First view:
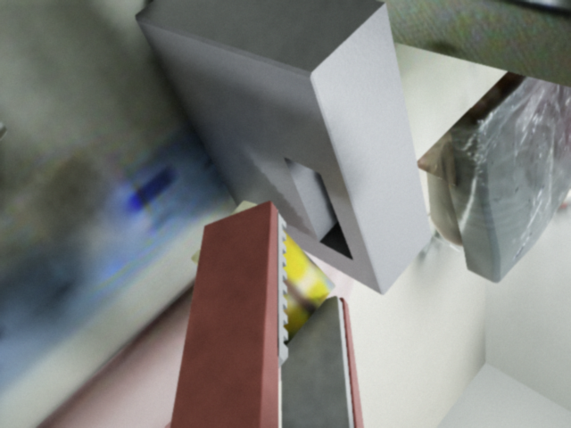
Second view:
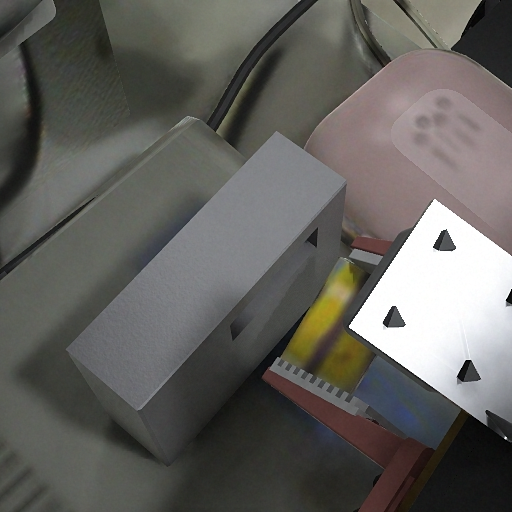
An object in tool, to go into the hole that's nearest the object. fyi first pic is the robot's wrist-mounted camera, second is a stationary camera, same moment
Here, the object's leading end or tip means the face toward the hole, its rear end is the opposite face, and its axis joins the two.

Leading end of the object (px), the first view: (291, 243)
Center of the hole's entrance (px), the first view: (320, 211)
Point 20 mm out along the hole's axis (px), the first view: (274, 261)
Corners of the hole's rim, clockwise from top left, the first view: (283, 156), (321, 174), (353, 260), (319, 241)
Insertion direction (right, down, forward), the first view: [0.65, -0.68, 0.33]
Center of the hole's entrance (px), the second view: (275, 284)
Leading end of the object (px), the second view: (311, 309)
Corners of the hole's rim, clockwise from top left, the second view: (318, 226), (316, 247), (232, 341), (229, 324)
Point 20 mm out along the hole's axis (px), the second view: (330, 326)
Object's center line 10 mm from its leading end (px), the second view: (341, 328)
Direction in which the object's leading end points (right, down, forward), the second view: [-0.84, -0.51, 0.22]
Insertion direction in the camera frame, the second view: [-0.76, -0.58, 0.29]
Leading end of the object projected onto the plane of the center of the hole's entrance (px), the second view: (276, 283)
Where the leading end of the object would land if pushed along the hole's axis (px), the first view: (320, 212)

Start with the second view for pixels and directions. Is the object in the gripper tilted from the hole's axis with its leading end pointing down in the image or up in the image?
Down

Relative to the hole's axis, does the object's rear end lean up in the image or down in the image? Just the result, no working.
Up

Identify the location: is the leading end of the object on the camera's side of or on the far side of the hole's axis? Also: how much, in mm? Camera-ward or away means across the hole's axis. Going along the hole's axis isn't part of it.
Far side, 0.1 mm

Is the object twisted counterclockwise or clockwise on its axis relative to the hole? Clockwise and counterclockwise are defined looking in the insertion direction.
Counterclockwise

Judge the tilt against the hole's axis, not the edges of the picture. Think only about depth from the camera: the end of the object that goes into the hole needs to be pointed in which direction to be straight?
Away from the camera
